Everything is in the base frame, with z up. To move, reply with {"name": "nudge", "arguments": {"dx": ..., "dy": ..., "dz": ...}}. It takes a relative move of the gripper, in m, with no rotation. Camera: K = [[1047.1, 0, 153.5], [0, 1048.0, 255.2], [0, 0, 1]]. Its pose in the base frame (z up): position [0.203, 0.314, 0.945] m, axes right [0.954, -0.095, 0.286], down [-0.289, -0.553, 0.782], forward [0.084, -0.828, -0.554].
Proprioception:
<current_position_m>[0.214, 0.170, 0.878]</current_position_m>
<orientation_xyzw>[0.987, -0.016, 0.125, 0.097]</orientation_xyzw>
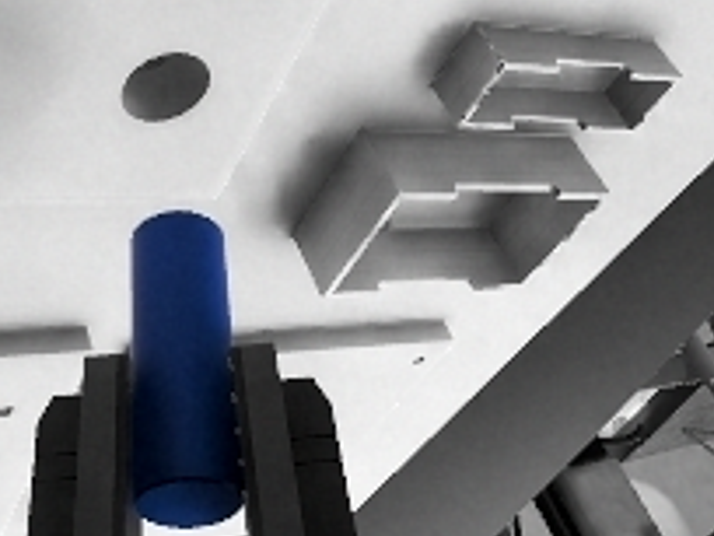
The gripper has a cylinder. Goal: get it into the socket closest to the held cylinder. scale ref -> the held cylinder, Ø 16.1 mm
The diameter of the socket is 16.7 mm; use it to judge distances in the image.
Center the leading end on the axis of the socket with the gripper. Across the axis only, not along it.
{"name": "nudge", "arguments": {"dx": 0.007, "dy": 0.006, "dz": 0.000}}
